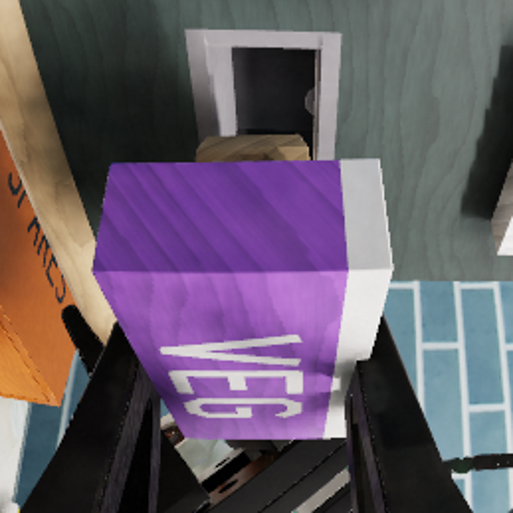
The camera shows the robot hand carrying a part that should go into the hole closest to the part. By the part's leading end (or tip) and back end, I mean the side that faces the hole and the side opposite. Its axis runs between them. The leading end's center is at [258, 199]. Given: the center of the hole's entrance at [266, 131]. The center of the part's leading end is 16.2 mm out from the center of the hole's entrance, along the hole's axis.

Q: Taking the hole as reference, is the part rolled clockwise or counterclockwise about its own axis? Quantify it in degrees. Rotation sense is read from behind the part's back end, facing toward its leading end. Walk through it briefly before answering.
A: Across its leading end, its midline runs from [214, 199] to [301, 198]
Matched to the hole, that would run from [214, 199] to [301, 198]
So it's rolled about 0°
Answer: 0 degrees
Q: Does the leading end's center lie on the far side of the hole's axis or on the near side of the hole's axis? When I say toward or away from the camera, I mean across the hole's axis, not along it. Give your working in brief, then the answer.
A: Leading end at [258, 199], hole at [266, 131]
Gap along the axis ≈ 16.2 mm
Pushed straight in, it lands at [265, 138]
Its miss has a component of 6.6 px to the far side
Scale that way ≈ 3.52 px/mm
Offset = 6.6 / 3.52 = 1.9 mm
Answer: Far side
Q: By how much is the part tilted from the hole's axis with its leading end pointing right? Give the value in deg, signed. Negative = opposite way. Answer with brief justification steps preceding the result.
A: Leading end at [258, 199]
30 mm back along its center line: [256, 349]
If it were straight, that would be at [241, 341]
The difference has a component of 15.7 px right
At about 6.24 px/mm, that's 15.7 / 6.24 = 2.5 mm
Its back end leans asin(2.5 / 30) = 5° that way, so its leading end points left
Answer: -5
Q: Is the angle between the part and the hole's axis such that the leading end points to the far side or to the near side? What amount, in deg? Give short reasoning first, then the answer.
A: Leading end at [258, 199]
30 mm back along its center line: [256, 349]
If it were straight, that would be at [241, 341]
The difference has a component of 7.1 px to the far side
At about 2.81 px/mm, that's 7.1 / 2.81 = 2.5 mm
Its back end leans asin(2.5 / 30) = 5° that way, so its leading end points to the near side
Answer: Near side, 5 degrees
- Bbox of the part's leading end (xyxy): [203, 131, 302, 251]
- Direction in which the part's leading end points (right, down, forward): [-0.01, -0.75, 0.66]
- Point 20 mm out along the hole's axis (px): [257, 208]
